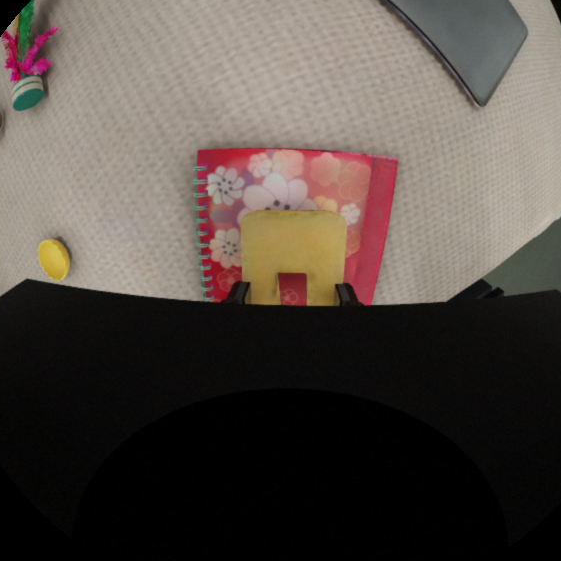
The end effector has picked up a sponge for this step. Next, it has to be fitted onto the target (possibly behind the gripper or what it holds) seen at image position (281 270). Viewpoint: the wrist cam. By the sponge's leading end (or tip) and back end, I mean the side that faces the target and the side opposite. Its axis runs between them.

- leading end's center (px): (293, 280)
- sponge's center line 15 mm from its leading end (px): (293, 287)
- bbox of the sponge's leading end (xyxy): [248, 209, 340, 339]
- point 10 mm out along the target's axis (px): (282, 275)
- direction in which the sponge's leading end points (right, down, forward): [0.00, -0.21, 0.98]
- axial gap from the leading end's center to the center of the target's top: 26.4 mm
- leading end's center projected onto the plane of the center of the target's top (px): (289, 266)
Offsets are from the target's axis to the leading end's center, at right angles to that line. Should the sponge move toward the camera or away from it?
away
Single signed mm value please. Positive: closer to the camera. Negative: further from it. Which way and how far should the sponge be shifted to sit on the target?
-2.0
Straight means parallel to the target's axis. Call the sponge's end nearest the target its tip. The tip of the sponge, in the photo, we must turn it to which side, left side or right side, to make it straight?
left
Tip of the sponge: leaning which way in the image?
Right
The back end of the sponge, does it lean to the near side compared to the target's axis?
yes
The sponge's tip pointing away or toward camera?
away
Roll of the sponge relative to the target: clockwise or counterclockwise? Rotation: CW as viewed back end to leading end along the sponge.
counterclockwise
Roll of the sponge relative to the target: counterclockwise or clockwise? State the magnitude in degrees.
2.0 degrees counterclockwise
